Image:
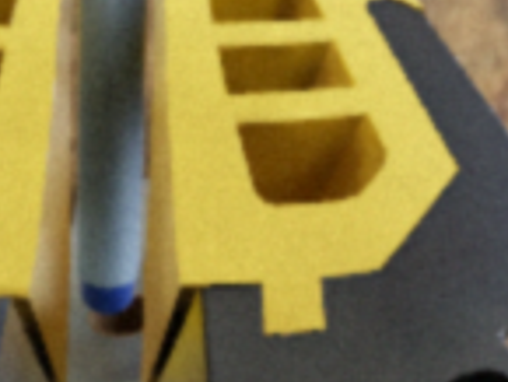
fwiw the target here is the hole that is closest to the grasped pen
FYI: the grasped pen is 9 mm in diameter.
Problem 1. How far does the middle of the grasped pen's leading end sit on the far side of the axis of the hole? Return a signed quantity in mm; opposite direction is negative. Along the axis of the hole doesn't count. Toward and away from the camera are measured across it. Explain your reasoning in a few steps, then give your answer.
Leading end at (107, 303), hole at (125, 314)
Gap along the axis ≈ 2.3 mm
Pushed straight in, it lands at (109, 313)
Its miss has a component of 4.1 px farther from the camera
Scale that way ≈ 3.67 px/mm
Offset = 4.1 / 3.67 = 1.1 mm
So: +1.1
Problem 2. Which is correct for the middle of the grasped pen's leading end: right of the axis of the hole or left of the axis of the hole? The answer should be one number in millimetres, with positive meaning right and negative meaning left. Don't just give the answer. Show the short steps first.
Leading end at (107, 303), hole at (125, 314)
Gap along the axis ≈ 2.3 mm
Pushed straight in, it lands at (109, 313)
Its miss has a component of 15.9 px left
Scale that way ≈ 6.47 px/mm
Offset = 15.9 / 6.47 = 2.5 mm
So: -2.5
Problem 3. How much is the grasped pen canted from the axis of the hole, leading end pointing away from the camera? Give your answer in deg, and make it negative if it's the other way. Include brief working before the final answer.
If it were straight, the grasped pen would be seen about 52° from end-on
It's seen about 50° from end-on
Its back end leans 52 - 50 = 2° closer to the camera, so its leading end points farther from the camera
So: +2
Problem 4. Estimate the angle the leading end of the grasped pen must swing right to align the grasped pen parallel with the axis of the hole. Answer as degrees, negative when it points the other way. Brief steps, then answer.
Leading end at (107, 303)
30 mm back along its center line: (110, 146)
If it were straight, that would be at (75, 146)
The difference has a component of 34.1 px right
At about 7.1 px/mm, that's 34.1 / 7.1 = 4.8 mm
Its back end leans asin(4.8 / 30) = 9° that way, so its leading end points left
So: +9
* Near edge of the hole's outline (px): (130, 334)
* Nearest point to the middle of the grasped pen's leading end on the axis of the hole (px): (123, 304)
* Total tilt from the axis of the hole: 10 degrees
